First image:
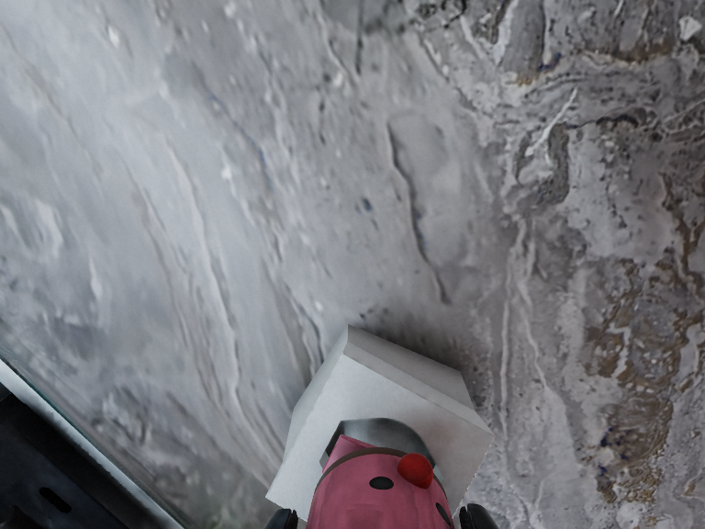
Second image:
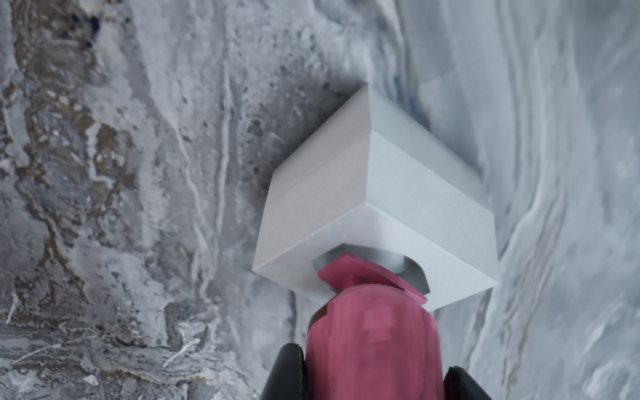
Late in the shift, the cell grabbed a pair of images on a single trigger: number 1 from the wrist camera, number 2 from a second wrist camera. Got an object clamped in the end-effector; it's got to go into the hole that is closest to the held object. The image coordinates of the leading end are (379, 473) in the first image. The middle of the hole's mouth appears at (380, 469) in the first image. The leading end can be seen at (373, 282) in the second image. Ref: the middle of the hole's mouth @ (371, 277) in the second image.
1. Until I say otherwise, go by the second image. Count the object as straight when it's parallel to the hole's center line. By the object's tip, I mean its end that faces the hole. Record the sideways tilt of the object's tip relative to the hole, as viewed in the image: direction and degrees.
Left, 3°
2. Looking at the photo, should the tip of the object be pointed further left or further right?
It should be pointed further right.
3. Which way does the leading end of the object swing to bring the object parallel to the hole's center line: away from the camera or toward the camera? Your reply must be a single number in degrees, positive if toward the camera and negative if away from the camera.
7
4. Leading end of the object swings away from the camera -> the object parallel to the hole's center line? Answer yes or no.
No
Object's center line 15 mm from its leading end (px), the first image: (379, 509)
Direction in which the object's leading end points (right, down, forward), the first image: [0.06, -0.09, 0.99]
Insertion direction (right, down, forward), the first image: [0.04, 0.05, 1.00]
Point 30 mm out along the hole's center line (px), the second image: (364, 383)
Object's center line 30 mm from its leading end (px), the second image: (372, 383)
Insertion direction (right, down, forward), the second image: [0.11, -0.79, 0.61]
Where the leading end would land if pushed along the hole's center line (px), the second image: (373, 276)
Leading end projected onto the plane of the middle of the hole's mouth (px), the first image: (379, 470)
